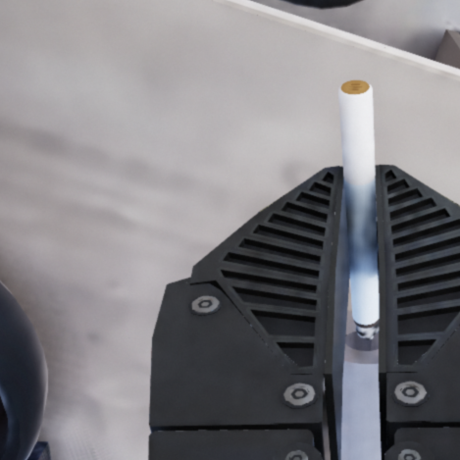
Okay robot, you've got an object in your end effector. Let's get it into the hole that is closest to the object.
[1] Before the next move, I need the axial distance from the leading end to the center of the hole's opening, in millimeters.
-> 2.5 mm
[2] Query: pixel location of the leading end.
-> (367, 335)
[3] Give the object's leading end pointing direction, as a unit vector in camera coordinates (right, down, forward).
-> [0.06, 0.77, 0.64]
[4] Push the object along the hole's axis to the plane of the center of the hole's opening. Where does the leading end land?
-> (366, 344)
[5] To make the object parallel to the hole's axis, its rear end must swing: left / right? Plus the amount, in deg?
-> right, 3°
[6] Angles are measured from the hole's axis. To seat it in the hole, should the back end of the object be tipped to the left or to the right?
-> right
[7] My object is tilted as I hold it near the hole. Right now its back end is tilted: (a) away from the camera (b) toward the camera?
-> b
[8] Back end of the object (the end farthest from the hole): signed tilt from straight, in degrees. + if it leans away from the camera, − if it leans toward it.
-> -18°
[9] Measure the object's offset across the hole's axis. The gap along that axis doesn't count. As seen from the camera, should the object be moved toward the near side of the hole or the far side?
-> far
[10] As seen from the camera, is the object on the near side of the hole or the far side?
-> near
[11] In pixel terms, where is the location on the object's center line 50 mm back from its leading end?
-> (359, 171)
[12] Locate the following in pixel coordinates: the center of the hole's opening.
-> (365, 340)
